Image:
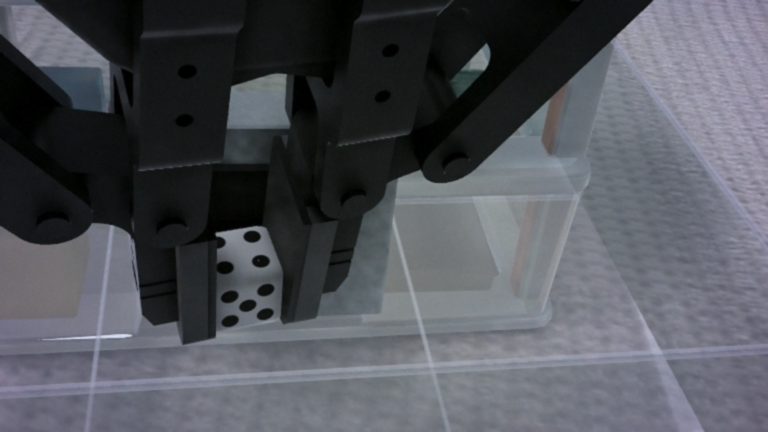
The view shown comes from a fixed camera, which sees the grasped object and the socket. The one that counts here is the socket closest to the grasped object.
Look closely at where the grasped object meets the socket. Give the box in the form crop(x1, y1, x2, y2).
crop(100, 120, 340, 360)
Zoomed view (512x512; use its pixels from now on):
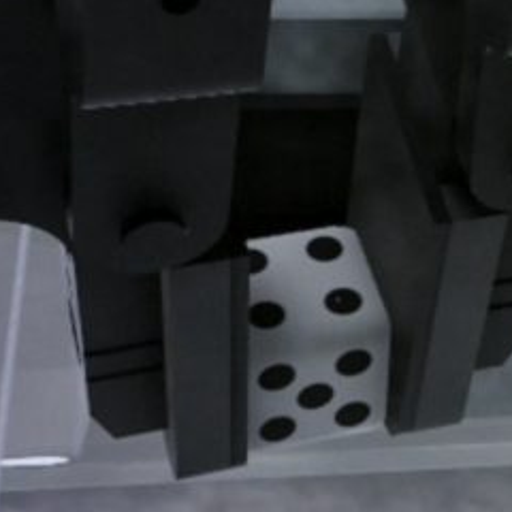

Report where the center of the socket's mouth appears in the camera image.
(272, 191)

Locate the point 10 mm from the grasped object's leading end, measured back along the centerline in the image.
(301, 353)

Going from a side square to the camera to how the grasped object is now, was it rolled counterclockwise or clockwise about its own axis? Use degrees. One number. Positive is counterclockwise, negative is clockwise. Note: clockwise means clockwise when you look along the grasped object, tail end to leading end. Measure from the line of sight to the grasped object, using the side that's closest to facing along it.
-12

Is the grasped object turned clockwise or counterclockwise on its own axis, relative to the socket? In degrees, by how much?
1° counterclockwise

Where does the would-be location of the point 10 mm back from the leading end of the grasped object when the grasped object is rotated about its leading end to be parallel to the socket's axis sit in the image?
(279, 349)

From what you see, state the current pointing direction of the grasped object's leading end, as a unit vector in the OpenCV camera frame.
[-0.34, -0.66, 0.67]

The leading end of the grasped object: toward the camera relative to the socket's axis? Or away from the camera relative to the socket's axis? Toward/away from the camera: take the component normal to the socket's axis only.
Away

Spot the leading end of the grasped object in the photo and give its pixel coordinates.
(278, 283)

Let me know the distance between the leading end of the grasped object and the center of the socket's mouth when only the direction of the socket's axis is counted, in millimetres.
7.6

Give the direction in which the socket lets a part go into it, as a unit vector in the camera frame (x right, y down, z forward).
[-0.15, -0.61, 0.78]

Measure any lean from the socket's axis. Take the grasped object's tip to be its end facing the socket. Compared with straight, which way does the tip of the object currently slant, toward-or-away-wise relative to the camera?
Toward the camera

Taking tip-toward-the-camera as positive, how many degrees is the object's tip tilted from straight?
5 degrees

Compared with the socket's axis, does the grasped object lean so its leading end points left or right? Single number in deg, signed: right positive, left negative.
-12

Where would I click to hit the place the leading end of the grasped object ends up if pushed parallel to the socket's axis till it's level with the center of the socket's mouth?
(277, 236)
